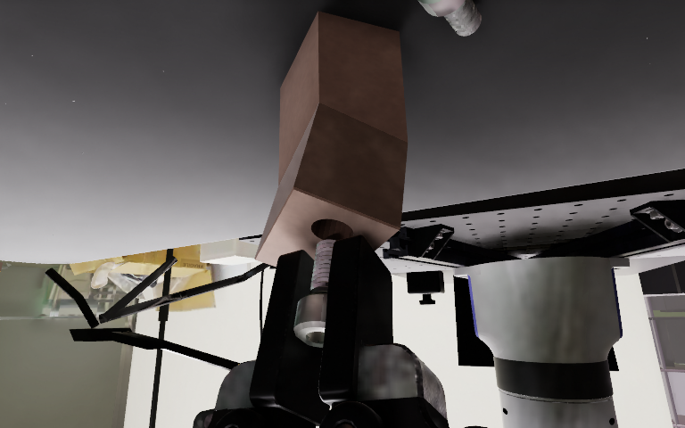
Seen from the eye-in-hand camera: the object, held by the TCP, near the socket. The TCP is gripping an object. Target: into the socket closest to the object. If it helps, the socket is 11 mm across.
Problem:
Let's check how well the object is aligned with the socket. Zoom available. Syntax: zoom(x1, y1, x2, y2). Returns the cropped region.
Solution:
zoom(210, 140, 430, 360)
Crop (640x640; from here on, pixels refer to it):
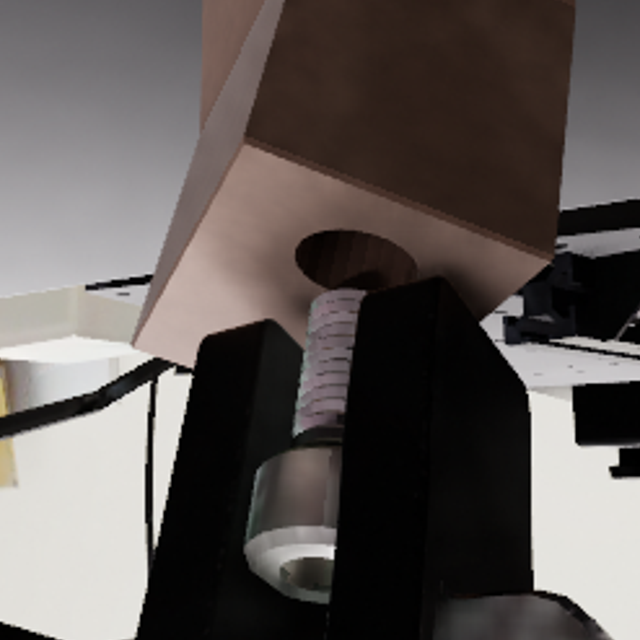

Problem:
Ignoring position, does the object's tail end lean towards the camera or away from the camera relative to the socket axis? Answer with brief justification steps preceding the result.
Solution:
Leading end at [351, 314]
20 mm back along its center line: [328, 517]
If it were straight, that would be at [308, 525]
The difference has a component of 9.6 px towards the camera
At about 4.09 px/mm, that's 9.6 / 4.09 = 2.3 mm
Its tail end leans asin(2.3 / 20) = 7° that way, so its leading end points away from the camera
Answer: towards

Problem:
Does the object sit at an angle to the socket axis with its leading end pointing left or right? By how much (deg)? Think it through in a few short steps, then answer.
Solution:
Leading end at [351, 314]
20 mm back along its center line: [328, 517]
If it were straight, that would be at [308, 525]
The difference has a component of 17.6 px right
At about 12.36 px/mm, that's 17.6 / 12.36 = 1.4 mm
Its tail end leans asin(1.4 / 20) = 4° that way, so its leading end points left
Answer: left, 4°

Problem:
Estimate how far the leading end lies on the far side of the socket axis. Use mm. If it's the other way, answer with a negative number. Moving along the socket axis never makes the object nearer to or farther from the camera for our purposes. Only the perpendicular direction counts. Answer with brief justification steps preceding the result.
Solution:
Leading end at [351, 314], socket at [356, 265]
Gap along the axis ≈ 1.0 mm
Pushed straight in, it lands at [353, 304]
Its miss has a component of 38.7 px away from the camera
Scale that way ≈ 5.67 px/mm
Offset = 38.7 / 5.67 = 6.8 mm
Answer: 6.8
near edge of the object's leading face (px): [356, 289]
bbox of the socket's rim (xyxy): [294, 229, 419, 299]
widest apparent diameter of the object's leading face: 84 px
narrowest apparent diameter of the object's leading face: 49 px
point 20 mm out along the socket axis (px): [311, 482]
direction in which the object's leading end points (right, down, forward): [0.07, -0.75, 0.66]
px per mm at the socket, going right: 11.4
